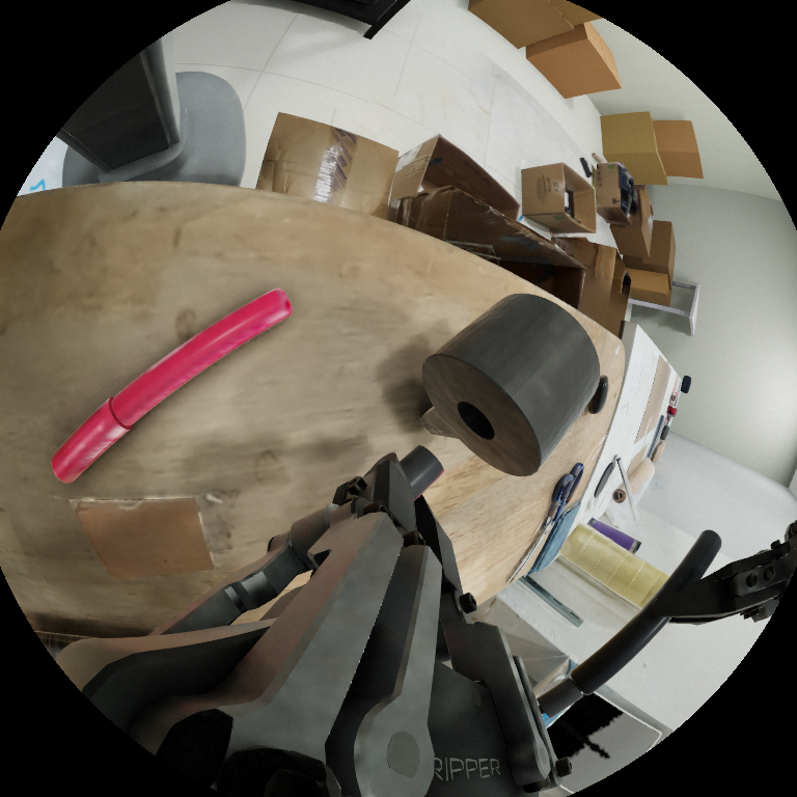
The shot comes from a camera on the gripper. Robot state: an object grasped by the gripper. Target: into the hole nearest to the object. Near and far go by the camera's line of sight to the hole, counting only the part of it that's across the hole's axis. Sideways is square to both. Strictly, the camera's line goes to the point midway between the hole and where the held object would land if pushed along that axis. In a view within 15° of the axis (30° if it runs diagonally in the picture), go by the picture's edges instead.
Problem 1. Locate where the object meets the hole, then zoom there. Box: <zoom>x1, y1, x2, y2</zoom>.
<zoom>420, 390, 560, 530</zoom>
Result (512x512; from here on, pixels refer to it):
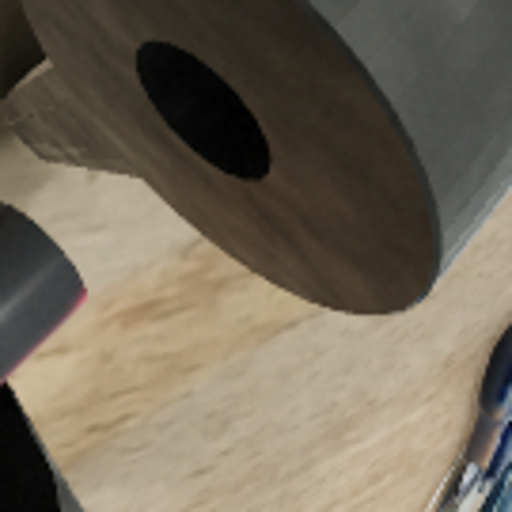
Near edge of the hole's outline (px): [229, 85]
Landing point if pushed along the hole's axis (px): [185, 112]
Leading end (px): [35, 253]
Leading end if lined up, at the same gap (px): [48, 257]
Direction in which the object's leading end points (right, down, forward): [0.73, -0.59, 0.36]
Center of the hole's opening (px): [201, 112]
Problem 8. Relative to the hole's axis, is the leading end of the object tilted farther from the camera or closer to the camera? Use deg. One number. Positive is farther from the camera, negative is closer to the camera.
6
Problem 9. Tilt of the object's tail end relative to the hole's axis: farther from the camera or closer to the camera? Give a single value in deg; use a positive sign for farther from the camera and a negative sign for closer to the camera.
-6
